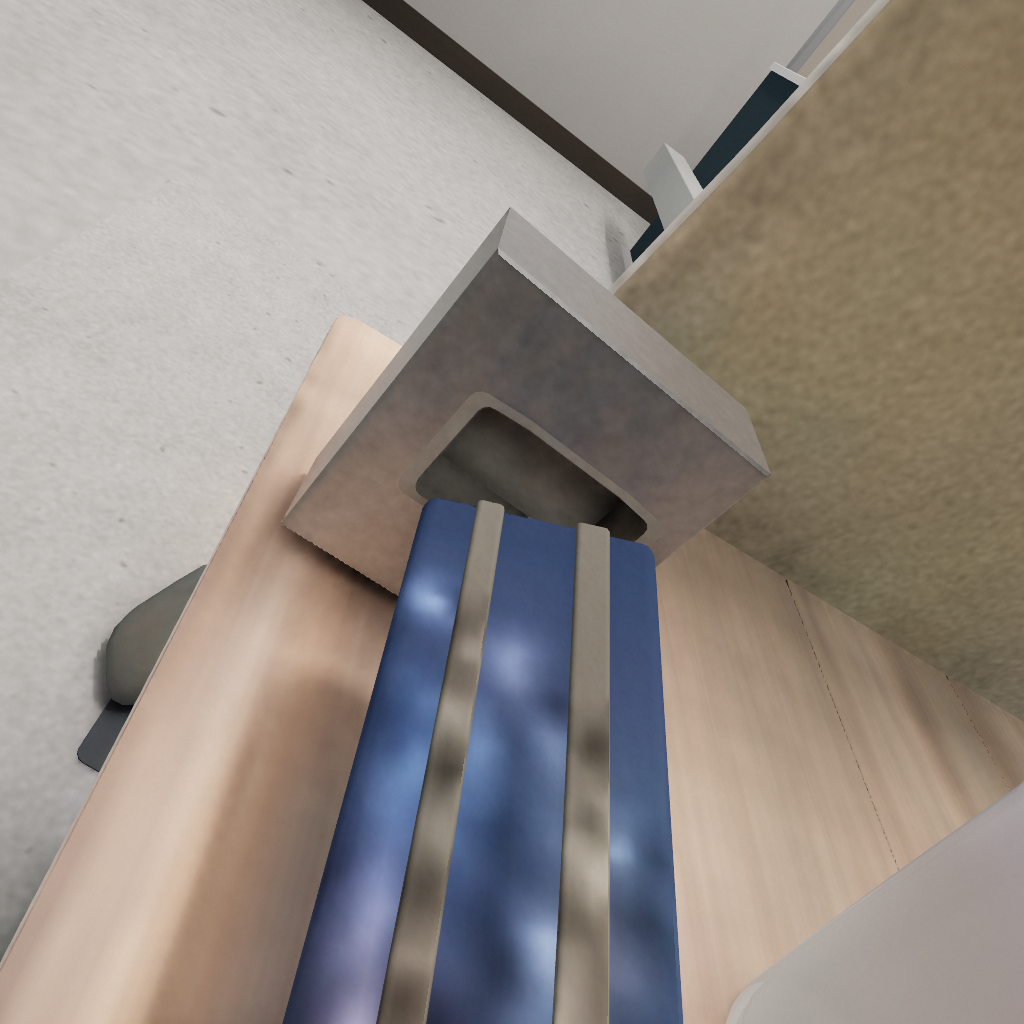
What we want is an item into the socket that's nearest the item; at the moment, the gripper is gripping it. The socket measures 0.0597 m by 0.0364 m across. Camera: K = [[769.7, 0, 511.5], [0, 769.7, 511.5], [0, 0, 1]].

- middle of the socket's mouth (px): (532, 506)
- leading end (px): (528, 558)
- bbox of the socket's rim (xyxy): [409, 399, 655, 596]
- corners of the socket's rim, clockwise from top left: (488, 399), (655, 524), (569, 596), (409, 488)
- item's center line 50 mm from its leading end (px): (509, 735)
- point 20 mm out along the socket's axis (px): (528, 549)
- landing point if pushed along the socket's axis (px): (534, 496)
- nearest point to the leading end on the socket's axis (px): (526, 568)
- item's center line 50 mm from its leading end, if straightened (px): (514, 717)
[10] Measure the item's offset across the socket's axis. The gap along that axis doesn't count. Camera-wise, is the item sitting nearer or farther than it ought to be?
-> nearer
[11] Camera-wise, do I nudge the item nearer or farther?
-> farther
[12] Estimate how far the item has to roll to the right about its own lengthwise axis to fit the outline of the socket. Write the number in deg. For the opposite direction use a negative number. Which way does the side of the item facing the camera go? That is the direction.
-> 26
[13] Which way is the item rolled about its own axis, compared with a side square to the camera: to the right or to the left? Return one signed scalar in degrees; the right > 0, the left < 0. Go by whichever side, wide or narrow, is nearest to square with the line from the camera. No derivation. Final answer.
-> 9
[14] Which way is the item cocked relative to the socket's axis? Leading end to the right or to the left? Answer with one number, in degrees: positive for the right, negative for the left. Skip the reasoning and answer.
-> 1
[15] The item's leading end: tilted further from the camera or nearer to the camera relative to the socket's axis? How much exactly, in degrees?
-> nearer, 7°
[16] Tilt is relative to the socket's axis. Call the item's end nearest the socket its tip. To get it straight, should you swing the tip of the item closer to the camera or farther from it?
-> farther
